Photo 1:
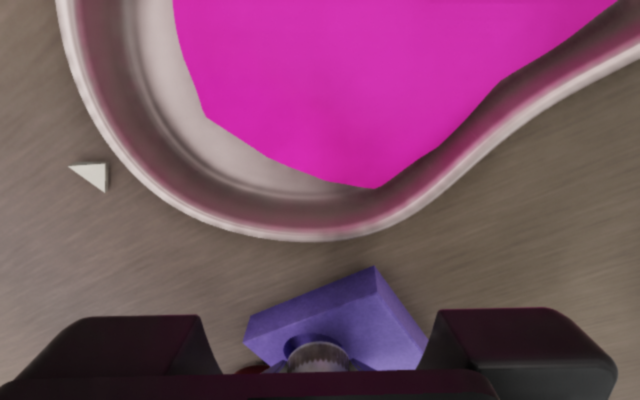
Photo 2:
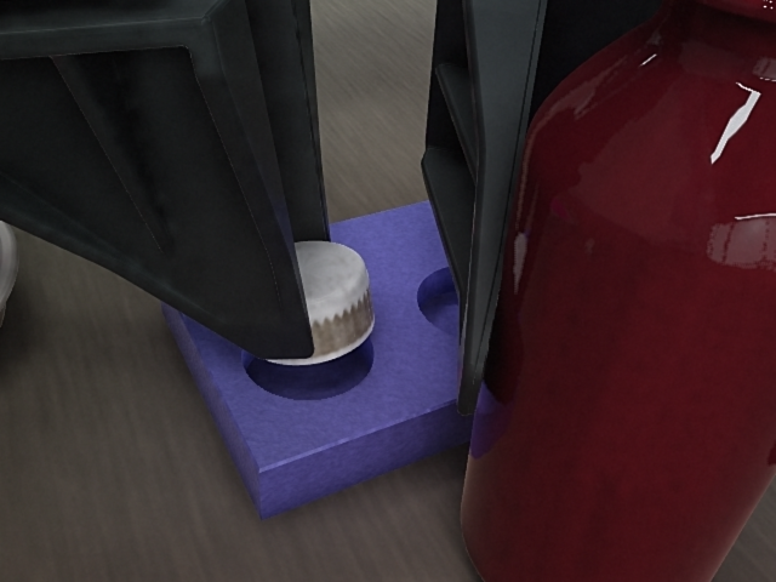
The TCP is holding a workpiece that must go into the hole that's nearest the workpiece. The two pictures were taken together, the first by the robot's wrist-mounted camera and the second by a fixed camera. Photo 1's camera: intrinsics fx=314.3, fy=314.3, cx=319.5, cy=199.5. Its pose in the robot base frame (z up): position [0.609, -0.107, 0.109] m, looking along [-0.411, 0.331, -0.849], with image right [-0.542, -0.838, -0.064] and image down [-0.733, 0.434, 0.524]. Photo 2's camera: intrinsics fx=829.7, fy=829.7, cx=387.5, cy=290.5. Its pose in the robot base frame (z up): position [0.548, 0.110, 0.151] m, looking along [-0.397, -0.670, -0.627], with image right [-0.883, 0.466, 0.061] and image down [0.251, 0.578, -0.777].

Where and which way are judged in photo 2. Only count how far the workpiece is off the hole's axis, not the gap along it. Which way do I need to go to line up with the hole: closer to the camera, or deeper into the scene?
Closer to the camera.
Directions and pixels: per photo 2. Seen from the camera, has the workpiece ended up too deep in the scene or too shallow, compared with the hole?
Too deep
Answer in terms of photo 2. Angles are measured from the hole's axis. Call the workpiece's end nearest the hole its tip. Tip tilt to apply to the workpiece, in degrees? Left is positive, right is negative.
+8°
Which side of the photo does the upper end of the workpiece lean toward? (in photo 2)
The left.
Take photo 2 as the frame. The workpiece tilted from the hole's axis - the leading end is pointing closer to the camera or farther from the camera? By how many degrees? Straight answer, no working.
Closer, 7 deg
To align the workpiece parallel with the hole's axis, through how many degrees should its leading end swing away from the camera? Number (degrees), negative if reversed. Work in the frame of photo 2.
7
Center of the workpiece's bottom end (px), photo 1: (318, 364)
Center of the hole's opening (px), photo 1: (314, 352)
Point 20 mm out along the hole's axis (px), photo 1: (310, 395)
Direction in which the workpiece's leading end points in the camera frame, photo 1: [-0.04, -0.38, 0.93]
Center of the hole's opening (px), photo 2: (308, 352)
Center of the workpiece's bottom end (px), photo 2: (309, 326)
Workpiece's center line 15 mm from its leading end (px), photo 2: (300, 271)
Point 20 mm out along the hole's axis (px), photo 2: (308, 285)
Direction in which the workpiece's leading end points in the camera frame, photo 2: [0.09, 0.84, 0.53]
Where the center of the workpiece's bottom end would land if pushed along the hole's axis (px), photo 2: (309, 344)
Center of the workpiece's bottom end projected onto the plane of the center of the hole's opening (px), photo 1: (319, 353)
